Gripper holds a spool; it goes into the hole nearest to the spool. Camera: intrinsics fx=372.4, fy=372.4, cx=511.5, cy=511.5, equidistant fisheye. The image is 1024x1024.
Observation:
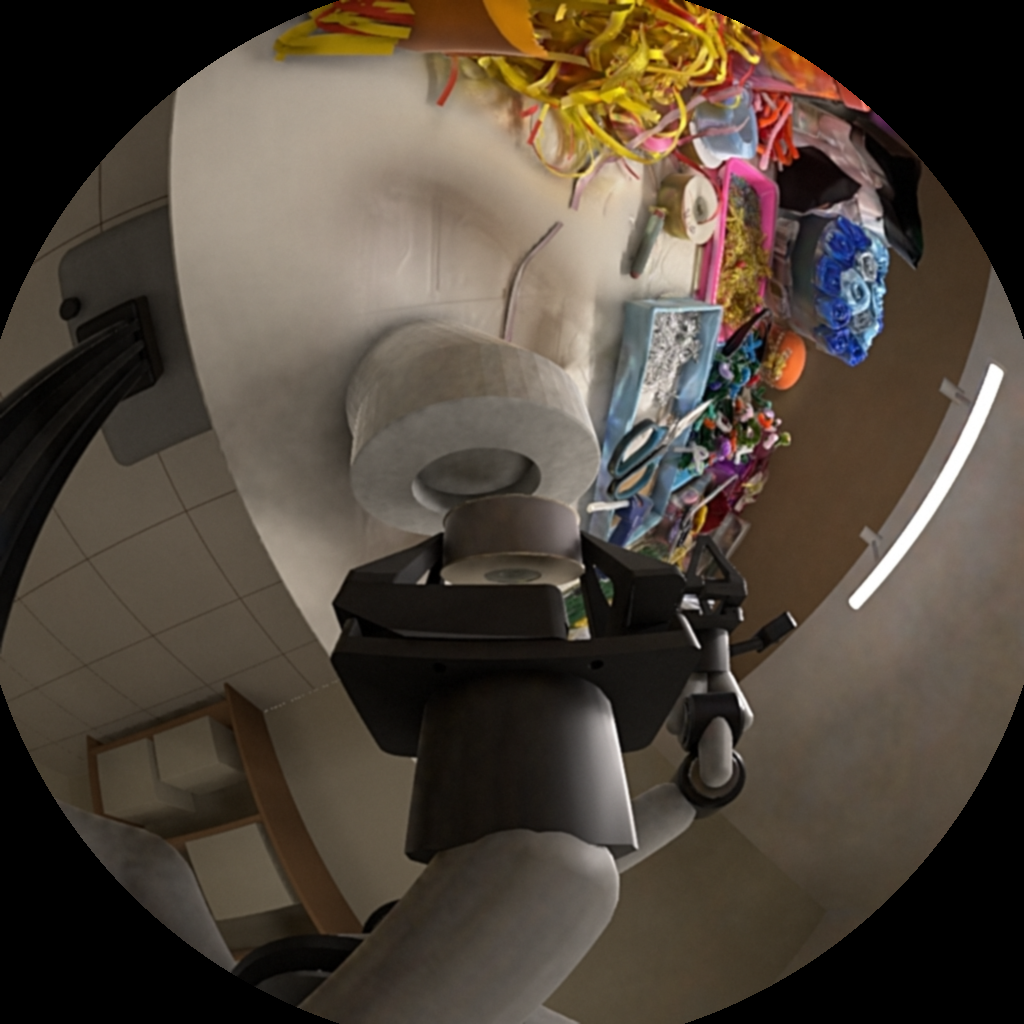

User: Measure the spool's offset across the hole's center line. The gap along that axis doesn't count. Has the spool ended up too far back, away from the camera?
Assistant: No
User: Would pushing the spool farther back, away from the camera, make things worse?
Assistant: No
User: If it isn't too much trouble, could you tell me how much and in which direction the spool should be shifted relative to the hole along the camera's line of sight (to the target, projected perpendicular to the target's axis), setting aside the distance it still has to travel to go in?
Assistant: 3 mm away from the camera
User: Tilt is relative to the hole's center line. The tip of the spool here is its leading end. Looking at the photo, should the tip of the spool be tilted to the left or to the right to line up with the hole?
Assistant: To the left.
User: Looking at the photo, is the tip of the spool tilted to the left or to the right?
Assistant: To the right.
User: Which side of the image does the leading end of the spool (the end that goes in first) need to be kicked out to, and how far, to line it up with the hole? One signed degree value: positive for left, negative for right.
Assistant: 7°
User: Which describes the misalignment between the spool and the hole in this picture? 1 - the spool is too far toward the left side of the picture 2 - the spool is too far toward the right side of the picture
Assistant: 2
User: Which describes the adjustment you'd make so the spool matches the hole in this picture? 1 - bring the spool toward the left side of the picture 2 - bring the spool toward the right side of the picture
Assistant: 1
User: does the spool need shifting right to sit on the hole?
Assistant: no
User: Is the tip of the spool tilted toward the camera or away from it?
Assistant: toward
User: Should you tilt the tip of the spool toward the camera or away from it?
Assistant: away
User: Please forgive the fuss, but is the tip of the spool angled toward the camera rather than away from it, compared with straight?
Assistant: Yes
